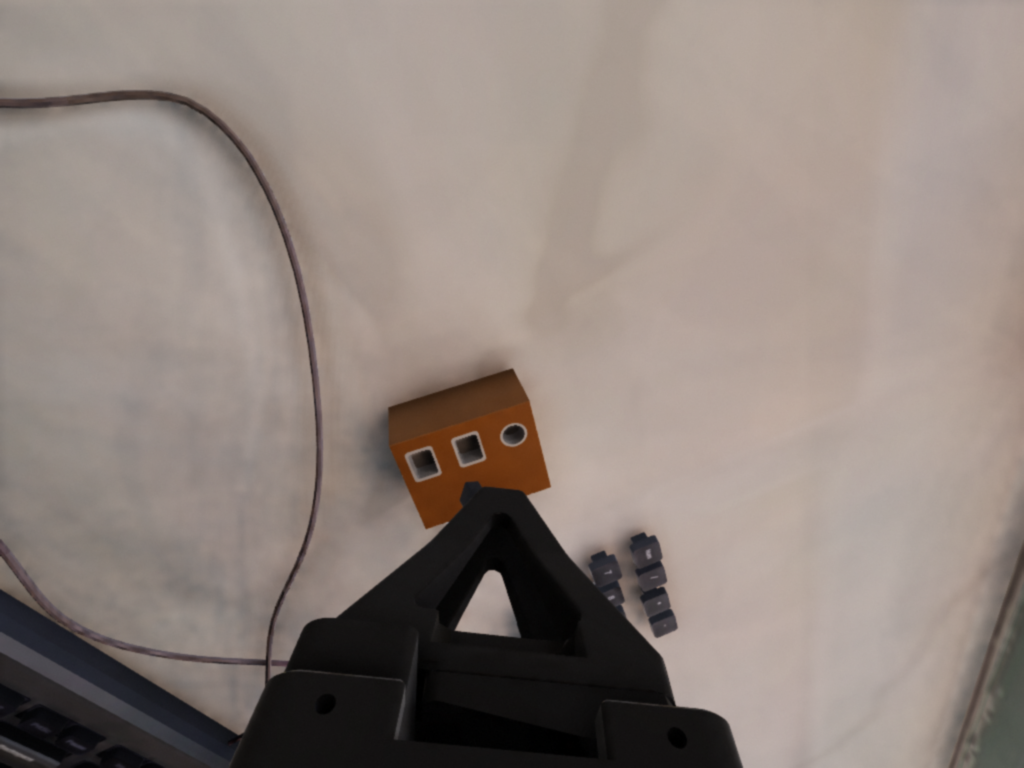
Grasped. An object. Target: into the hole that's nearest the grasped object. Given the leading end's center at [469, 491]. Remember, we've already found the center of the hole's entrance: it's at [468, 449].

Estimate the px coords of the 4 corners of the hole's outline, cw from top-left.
[453, 441], [475, 433], [483, 457], [462, 464]

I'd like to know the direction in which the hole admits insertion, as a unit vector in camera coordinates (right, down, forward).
[-0.22, -0.45, 0.86]

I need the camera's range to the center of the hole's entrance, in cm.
19.5 cm

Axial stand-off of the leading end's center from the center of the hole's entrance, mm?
20.2 mm

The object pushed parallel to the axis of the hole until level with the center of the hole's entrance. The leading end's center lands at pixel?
[461, 457]

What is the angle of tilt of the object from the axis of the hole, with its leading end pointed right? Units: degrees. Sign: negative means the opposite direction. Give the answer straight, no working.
-13

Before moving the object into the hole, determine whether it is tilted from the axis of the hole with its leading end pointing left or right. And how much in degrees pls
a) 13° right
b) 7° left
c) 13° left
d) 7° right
c

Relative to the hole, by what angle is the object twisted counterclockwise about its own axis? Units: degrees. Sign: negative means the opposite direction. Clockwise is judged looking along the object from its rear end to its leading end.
-31

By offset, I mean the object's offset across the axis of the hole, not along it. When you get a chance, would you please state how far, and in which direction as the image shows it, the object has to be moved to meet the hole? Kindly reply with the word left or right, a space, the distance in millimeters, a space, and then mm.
right 3.5 mm

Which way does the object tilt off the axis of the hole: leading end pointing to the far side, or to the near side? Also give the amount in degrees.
near side, 6°

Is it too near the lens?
No

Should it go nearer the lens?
Yes

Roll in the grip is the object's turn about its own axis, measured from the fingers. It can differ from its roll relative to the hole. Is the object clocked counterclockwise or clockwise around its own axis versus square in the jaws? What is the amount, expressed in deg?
clockwise, 12°
